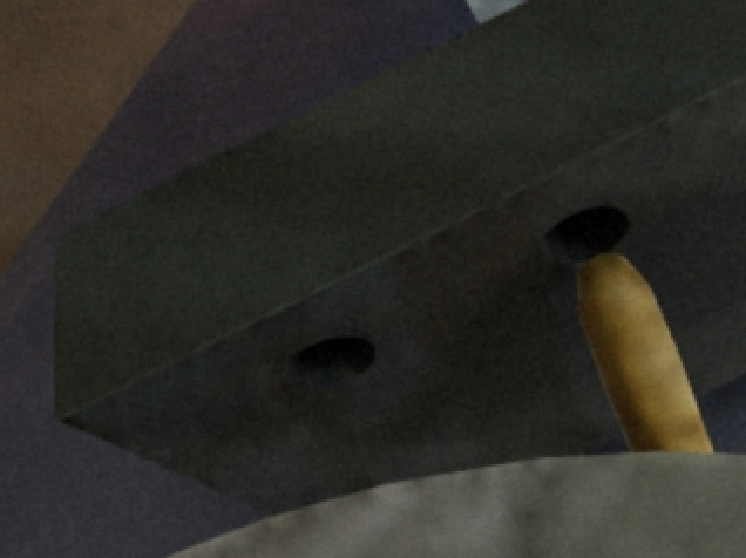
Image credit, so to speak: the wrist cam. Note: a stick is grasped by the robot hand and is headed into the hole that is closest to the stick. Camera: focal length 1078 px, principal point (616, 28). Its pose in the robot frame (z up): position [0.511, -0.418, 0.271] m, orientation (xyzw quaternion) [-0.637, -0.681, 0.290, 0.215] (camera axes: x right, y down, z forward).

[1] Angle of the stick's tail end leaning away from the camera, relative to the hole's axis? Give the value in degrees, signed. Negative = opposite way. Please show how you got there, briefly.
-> If it were straight, the stick would be seen about 60° from end-on
It's seen about 60° from end-on
Its tail end leans 60 - 60 = 0°
Answer: 0
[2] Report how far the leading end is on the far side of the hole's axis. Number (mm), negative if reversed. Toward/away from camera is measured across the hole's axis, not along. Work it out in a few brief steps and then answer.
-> Leading end at (598, 259), hole at (585, 236)
Gap along the axis ≈ 3.7 mm
Pushed straight in, it lands at (591, 242)
Its miss has a component of 8.0 px further from the camera
Scale that way ≈ 2.95 px/mm
Offset = 8.0 / 2.95 = 2.7 mm
Answer: +2.7
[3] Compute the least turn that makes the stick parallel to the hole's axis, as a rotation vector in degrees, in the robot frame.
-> [0, 0, 1]
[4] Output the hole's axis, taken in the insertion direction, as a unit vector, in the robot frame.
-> [-0.90, -0.43, 0.00]
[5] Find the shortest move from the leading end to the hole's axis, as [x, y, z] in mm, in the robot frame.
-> [0.3, -0.7, 2.6]
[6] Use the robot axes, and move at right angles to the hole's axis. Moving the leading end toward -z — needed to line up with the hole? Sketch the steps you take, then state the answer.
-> Move to the right ≈ -0.5 mm, along [-0.43, 0.90, 0.11]
Move further from the camera ≈ -2.7 mm, along [-0.05, 0.10, -0.99]
z: -0.5 × 0.11 + -2.7 × -0.99 = 2.6 mm
Answer: No
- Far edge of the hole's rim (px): (594, 258)
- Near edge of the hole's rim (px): (576, 212)
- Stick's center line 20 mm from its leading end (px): (636, 359)
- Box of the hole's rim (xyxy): [541, 206, 628, 264]
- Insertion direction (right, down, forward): [-0.34, -0.68, 0.65]
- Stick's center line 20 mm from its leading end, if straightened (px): (638, 359)
